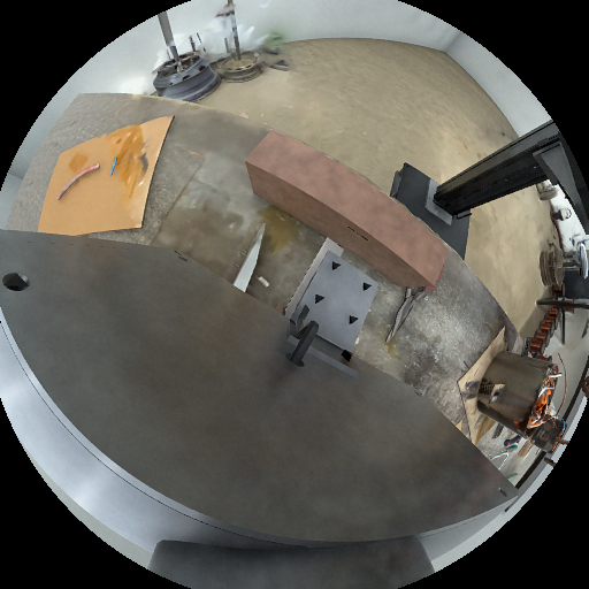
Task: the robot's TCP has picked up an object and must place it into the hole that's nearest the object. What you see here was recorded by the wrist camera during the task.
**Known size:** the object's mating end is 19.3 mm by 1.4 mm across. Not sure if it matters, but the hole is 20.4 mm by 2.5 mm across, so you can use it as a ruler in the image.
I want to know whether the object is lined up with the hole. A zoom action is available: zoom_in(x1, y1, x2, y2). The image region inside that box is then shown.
zoom_in(270, 170, 390, 290)
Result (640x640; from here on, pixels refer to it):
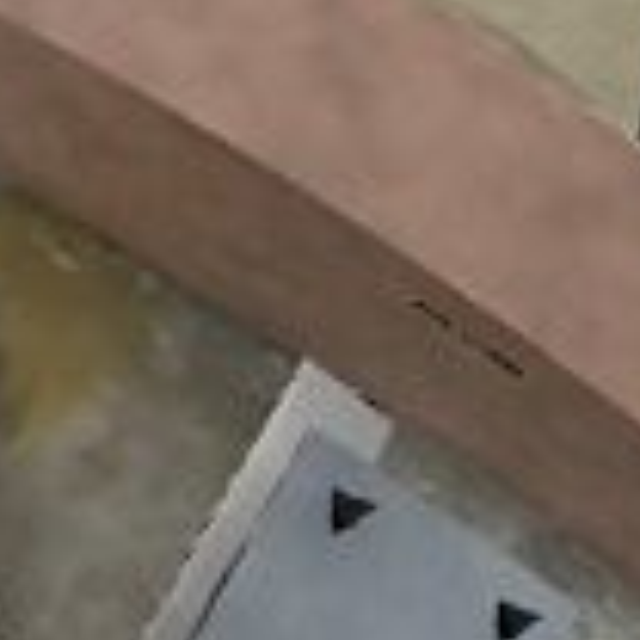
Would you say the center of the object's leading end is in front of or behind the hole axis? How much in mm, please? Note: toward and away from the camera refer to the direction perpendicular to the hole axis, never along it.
Hard to tell from this view: probably between 4.0 mm in front and 7.0 mm behind. I'd look again from closer, or from another side.
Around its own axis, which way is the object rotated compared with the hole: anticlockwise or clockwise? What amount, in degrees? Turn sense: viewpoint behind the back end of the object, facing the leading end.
clockwise, 18°
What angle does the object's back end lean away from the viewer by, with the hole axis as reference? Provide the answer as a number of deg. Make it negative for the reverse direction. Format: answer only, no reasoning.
2
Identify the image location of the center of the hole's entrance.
(470, 339)
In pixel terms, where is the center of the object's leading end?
(350, 390)
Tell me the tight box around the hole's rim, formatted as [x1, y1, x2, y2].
[413, 299, 527, 378]
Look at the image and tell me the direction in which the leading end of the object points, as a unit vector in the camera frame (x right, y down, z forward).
[0.52, -0.85, -0.02]
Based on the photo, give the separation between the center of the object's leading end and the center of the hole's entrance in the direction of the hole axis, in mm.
16.7 mm
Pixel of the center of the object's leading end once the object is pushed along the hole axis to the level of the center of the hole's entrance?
(402, 304)
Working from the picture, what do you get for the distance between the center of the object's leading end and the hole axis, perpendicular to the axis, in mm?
11.9 mm
